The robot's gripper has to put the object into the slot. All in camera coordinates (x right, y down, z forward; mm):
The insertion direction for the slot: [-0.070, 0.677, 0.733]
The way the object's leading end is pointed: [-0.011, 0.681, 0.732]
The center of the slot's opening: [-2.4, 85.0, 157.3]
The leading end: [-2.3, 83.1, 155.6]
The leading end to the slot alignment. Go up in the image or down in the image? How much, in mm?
Down, 0.2 mm

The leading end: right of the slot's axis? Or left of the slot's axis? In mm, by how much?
Left, 0.1 mm

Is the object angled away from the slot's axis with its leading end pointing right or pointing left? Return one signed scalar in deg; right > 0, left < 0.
3
